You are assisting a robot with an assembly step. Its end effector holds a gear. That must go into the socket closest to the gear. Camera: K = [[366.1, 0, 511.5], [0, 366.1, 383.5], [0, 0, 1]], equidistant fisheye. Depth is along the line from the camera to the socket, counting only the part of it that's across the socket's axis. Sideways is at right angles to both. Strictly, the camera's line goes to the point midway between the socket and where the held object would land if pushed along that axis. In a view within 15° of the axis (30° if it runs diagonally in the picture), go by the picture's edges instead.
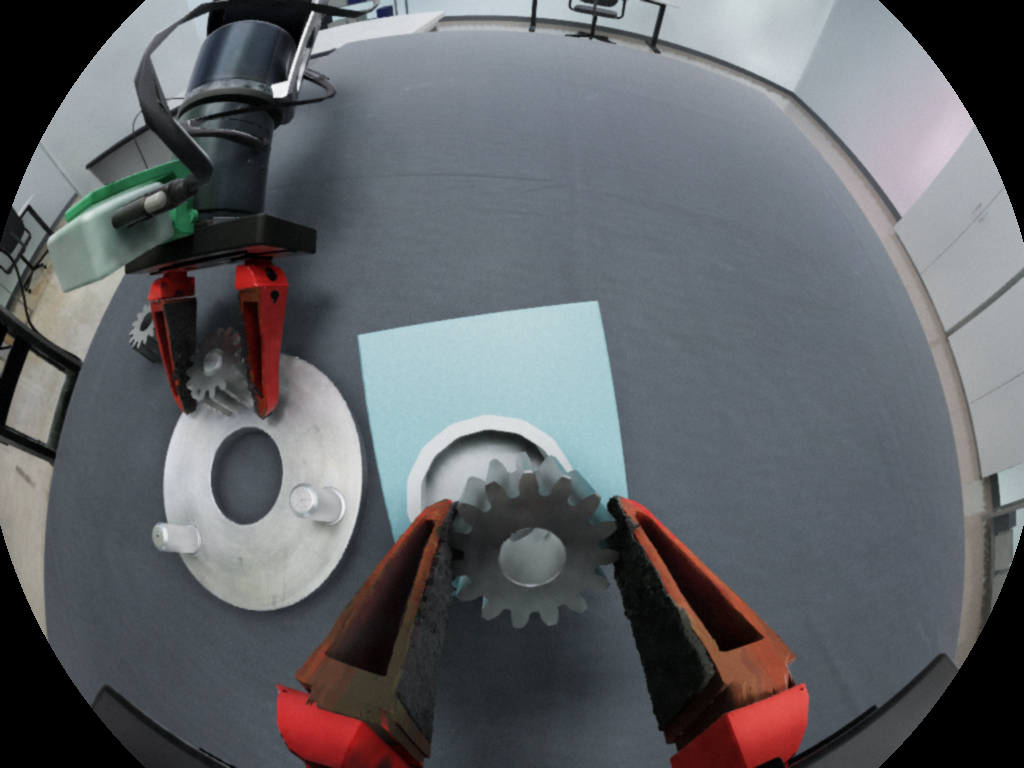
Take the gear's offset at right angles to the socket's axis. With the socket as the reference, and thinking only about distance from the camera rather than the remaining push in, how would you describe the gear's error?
Further from the camera than the target
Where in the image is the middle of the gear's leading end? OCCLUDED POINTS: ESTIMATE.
(526, 521)
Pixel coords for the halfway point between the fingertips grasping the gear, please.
(529, 532)
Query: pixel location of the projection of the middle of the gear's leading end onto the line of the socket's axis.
(494, 508)
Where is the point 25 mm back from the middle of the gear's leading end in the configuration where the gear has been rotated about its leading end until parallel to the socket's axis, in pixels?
(543, 554)
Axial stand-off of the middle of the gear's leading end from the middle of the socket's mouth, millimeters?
8.3 mm
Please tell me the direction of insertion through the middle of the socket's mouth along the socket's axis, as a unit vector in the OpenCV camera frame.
[-0.12, 0.04, 0.99]
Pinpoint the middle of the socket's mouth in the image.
(492, 501)
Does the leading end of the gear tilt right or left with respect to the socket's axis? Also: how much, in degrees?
Right, 6°
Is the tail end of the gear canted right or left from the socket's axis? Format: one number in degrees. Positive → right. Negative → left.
-6
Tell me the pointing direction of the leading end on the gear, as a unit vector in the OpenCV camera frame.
[-0.02, 0.01, 1.00]
